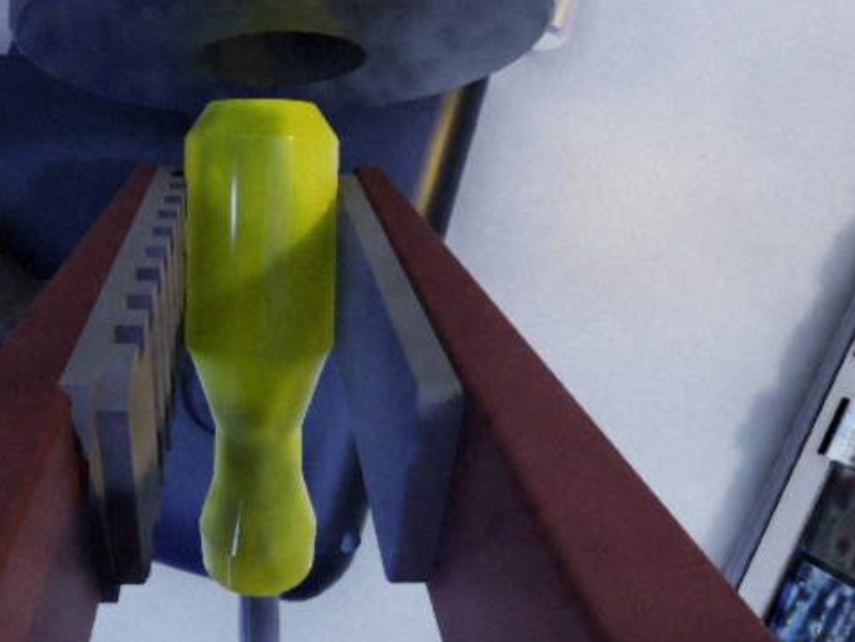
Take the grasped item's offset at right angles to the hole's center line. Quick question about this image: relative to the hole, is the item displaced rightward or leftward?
It's displaced leftward.
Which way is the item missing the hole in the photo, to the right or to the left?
It's missing it to the left.
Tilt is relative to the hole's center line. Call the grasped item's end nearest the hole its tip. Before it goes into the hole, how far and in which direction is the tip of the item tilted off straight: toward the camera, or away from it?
7° toward the camera
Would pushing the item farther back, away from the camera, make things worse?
Yes
